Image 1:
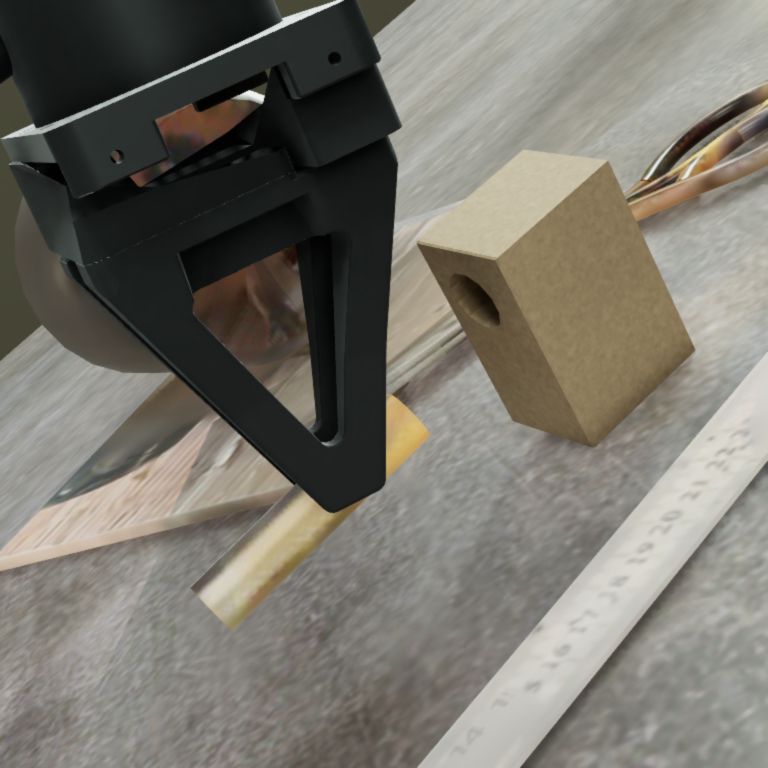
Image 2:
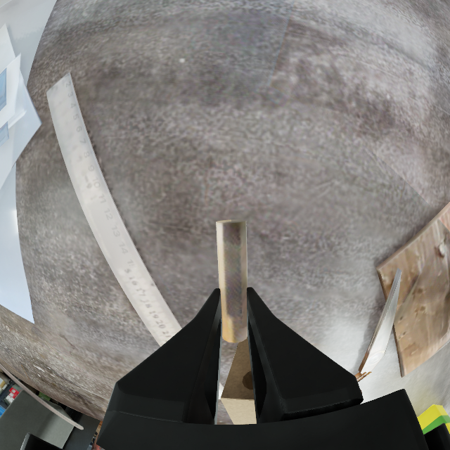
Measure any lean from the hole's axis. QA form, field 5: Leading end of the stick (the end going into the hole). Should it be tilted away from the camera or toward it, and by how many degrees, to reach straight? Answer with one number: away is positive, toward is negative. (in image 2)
5°

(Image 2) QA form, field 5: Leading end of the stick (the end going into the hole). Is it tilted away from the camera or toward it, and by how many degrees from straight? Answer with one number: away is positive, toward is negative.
-5°

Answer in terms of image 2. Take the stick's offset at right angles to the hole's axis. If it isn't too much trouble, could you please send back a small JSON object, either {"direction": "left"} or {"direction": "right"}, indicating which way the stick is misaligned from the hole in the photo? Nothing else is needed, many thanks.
{"direction": "left"}

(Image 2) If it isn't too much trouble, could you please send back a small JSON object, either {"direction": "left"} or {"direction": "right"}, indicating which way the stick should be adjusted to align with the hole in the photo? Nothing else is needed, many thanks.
{"direction": "right"}

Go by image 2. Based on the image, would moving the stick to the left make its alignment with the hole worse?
Yes

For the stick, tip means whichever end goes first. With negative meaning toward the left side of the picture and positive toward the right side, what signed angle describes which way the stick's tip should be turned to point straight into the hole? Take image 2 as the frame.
+11°

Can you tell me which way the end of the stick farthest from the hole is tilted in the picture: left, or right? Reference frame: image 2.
Right

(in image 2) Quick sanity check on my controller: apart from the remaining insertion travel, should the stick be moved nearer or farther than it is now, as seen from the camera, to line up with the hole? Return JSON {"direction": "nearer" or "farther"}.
{"direction": "nearer"}

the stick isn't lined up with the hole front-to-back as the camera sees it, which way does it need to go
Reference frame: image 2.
forward, toward the camera
